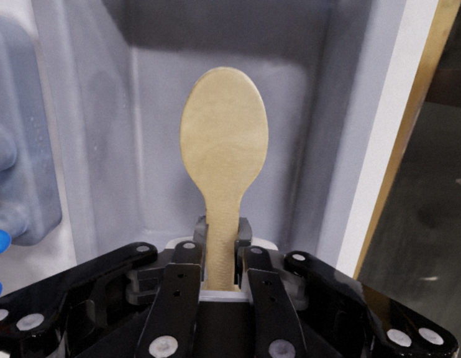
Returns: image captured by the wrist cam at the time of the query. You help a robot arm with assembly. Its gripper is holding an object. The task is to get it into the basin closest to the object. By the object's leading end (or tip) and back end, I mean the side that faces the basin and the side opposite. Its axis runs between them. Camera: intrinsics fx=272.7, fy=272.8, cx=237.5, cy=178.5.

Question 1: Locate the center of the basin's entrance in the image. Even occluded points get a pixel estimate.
[206, 159]

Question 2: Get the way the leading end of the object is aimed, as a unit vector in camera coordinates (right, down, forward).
[-0.01, -0.54, 0.84]

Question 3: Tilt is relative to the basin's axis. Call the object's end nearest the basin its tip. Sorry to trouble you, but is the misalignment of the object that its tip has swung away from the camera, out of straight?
No

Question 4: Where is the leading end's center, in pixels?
[225, 214]

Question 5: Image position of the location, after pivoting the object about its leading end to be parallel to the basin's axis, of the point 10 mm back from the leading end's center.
[224, 224]

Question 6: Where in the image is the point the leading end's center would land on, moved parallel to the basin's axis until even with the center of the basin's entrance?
[228, 199]

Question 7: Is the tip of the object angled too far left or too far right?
Too far left

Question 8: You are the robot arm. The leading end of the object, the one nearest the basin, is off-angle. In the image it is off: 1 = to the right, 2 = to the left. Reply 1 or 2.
2

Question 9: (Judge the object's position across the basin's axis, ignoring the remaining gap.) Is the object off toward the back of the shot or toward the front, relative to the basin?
Toward the back

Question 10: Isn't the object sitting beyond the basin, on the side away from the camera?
Yes

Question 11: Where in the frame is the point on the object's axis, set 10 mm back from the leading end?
[225, 226]

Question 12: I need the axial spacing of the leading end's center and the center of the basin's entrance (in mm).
20.2

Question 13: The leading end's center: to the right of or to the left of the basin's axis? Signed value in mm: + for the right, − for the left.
+20.2

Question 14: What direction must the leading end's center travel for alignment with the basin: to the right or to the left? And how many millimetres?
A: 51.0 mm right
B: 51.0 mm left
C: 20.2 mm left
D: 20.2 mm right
C
